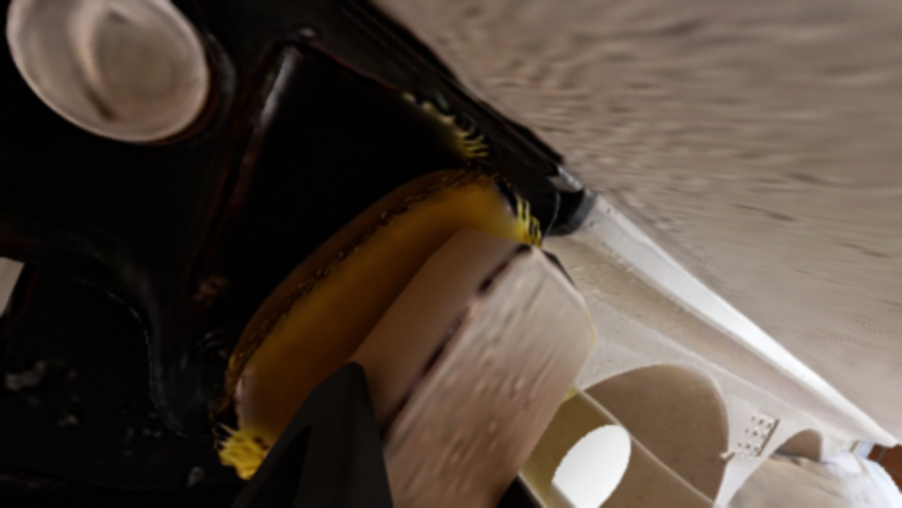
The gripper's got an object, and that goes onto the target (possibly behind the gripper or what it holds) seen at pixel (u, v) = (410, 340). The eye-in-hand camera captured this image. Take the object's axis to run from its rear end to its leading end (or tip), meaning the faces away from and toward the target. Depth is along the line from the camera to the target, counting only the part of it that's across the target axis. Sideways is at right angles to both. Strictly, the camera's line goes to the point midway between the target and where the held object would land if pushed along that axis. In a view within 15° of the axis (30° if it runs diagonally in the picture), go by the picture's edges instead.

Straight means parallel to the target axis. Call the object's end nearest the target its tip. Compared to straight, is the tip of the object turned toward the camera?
No

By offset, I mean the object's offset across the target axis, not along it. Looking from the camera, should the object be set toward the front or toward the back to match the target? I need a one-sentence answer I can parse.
It should be set toward the front.

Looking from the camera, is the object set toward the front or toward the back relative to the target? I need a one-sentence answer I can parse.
It is set toward the back.

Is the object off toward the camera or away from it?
away

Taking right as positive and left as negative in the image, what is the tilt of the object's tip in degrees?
-4°

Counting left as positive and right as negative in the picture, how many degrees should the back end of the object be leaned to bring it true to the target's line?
4°

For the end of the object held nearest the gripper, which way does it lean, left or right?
right
